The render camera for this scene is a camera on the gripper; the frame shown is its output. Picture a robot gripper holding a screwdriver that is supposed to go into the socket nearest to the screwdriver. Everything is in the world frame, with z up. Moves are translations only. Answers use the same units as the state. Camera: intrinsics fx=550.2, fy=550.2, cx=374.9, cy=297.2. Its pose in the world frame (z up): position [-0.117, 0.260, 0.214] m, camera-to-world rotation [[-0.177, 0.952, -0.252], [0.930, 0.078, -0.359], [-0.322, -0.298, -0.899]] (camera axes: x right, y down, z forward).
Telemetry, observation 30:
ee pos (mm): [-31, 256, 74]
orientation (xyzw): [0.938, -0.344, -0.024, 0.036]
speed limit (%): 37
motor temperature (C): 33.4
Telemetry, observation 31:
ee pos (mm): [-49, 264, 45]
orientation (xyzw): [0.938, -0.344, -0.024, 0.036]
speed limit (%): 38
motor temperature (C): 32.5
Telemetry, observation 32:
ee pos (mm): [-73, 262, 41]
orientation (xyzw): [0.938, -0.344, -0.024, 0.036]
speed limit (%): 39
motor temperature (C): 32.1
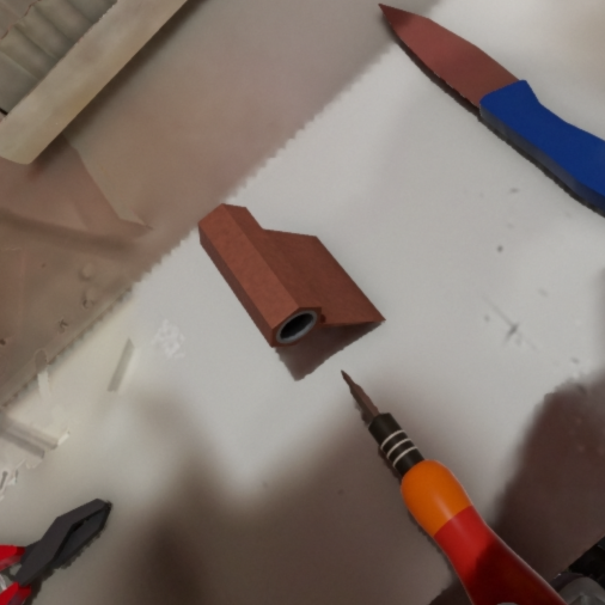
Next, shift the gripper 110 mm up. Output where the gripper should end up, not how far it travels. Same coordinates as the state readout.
[-73, 262, 151]

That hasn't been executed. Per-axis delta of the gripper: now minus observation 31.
[-24, -2, -4]

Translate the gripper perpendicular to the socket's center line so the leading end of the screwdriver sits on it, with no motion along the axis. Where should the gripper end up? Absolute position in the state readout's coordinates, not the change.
[-71, 260, 47]
